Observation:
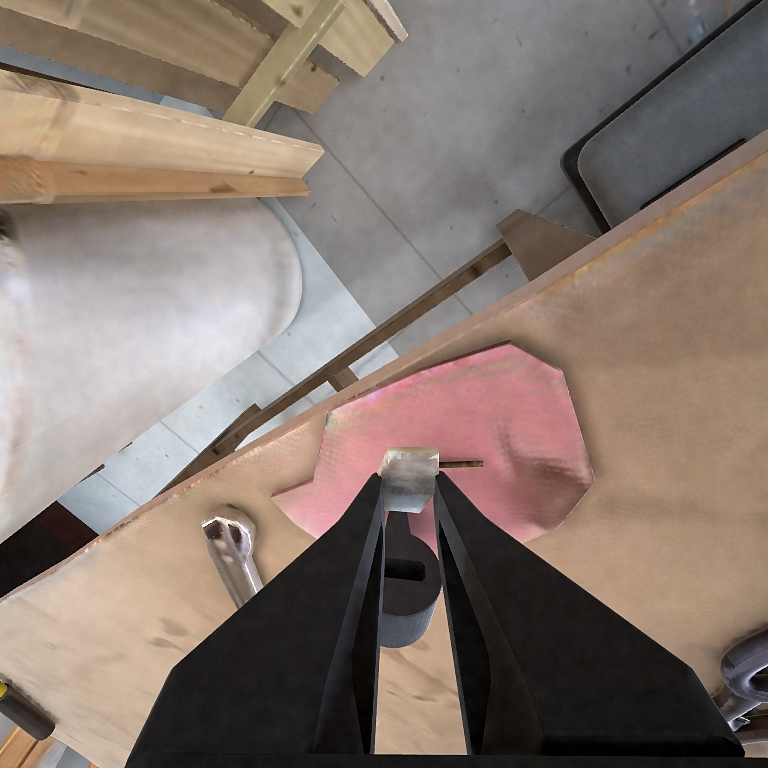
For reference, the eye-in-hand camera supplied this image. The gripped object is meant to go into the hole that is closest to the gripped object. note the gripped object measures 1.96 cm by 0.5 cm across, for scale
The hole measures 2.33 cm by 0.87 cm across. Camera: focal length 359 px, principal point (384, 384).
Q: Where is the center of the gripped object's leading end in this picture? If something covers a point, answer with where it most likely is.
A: (401, 507)

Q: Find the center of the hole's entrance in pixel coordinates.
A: (397, 568)

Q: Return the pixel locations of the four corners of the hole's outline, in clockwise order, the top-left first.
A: (369, 555), (424, 561), (426, 581), (368, 575)

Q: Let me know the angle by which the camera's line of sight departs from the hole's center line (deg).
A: 34.2°

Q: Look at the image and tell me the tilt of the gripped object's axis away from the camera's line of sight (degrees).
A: 38.8°

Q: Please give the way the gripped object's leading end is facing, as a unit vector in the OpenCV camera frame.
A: [-0.13, 0.83, 0.55]

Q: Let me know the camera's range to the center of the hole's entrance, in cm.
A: 16.6 cm

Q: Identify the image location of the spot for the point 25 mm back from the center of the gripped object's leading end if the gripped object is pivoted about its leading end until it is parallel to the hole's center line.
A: (412, 448)

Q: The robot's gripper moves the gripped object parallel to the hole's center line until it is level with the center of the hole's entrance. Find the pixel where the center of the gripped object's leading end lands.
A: (385, 586)

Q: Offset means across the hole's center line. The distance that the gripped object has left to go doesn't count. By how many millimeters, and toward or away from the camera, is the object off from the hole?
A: 8.7 mm toward the camera.

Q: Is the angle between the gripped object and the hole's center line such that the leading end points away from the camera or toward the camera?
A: away

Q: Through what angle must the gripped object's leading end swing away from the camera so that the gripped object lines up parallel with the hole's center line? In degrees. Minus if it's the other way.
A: -3.6

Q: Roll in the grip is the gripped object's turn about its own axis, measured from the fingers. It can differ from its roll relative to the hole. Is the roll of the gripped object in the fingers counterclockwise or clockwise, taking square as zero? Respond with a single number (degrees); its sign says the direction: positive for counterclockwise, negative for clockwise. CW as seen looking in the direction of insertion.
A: 1.5

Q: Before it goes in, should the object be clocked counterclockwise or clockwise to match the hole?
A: clockwise

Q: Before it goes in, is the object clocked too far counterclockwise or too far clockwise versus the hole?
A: counterclockwise

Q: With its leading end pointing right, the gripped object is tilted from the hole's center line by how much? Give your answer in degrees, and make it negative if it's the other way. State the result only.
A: -2.0
